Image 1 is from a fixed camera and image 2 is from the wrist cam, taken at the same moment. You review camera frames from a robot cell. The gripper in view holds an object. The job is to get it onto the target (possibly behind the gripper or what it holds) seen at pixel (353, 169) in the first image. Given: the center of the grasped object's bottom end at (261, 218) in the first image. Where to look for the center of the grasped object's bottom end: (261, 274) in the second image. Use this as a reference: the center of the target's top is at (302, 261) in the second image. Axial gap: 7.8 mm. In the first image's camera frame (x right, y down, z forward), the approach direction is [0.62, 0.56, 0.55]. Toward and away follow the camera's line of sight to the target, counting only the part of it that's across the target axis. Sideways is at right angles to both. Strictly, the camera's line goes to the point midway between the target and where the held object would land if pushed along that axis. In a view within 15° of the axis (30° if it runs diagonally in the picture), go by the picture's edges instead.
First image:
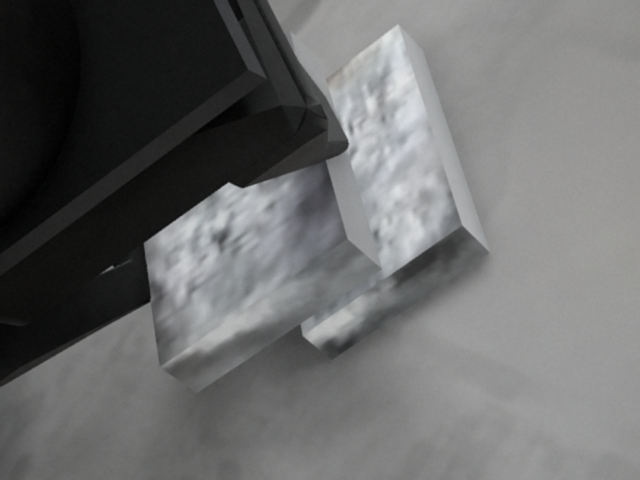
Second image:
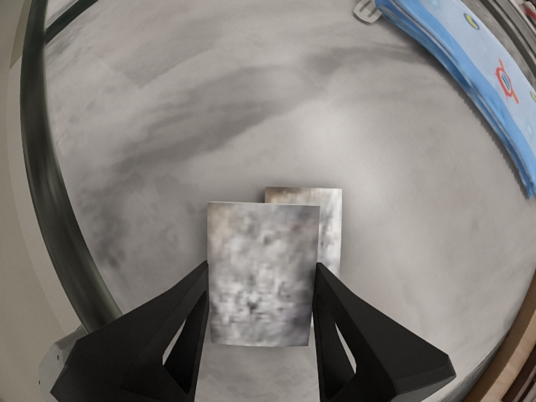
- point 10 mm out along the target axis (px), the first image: (326, 143)
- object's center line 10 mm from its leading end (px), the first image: (234, 194)
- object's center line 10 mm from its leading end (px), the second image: (261, 281)
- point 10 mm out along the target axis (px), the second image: (305, 265)
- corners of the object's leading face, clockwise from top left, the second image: (213, 201), (314, 204), (304, 334), (215, 331)
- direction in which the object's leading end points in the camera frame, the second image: [-0.01, -0.03, 1.00]
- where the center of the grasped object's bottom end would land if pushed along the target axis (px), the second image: (262, 271)
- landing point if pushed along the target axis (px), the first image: (283, 237)
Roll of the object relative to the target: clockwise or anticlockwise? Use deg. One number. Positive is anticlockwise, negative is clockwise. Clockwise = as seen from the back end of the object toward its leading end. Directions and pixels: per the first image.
0
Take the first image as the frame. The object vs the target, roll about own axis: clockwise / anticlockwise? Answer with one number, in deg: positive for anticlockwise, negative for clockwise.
0
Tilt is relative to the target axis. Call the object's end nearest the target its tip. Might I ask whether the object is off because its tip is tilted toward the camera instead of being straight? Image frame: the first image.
No
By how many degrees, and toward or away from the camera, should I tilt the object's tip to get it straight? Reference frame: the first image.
5 degrees, toward the camera.
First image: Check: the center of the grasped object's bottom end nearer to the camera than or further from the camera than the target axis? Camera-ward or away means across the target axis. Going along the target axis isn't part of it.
further
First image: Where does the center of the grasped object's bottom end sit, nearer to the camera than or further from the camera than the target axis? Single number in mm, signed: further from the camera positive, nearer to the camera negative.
+2.4
